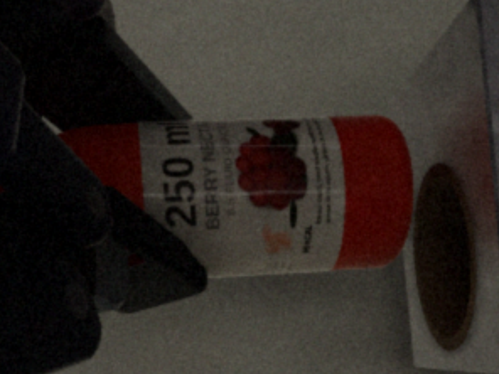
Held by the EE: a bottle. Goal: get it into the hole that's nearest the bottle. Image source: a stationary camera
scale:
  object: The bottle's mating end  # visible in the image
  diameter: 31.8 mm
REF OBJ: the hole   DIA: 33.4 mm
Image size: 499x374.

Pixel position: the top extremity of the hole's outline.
x=437, y=177
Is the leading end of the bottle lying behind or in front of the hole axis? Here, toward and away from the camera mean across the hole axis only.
Behind
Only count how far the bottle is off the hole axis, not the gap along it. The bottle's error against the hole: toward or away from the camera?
Away
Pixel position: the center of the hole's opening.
x=441, y=258
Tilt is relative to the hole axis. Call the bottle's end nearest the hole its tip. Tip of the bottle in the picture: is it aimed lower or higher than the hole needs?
lower
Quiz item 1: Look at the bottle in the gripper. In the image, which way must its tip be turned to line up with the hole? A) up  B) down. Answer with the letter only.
A
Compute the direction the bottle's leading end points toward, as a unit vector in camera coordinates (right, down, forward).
[0.99, -0.07, 0.12]
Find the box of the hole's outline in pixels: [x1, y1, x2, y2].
[417, 177, 470, 337]
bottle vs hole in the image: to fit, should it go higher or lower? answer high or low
low
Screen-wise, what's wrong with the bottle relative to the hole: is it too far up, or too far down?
It's too far up on the screen.
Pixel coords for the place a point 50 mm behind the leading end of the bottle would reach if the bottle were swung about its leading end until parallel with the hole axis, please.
x=157, y=213
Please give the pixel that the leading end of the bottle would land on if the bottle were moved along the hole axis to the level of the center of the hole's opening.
x=430, y=188
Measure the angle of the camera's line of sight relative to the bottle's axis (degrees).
70°
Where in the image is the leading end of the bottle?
x=391, y=192
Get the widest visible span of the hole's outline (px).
161 px
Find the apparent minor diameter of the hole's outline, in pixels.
53 px
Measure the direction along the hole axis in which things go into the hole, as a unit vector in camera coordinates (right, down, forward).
[0.99, -0.10, 0.04]
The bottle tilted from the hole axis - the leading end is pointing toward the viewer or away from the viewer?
Away
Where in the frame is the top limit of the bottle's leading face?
x=389, y=119
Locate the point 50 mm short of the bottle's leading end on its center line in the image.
x=156, y=203
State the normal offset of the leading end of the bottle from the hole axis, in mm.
15.6 mm
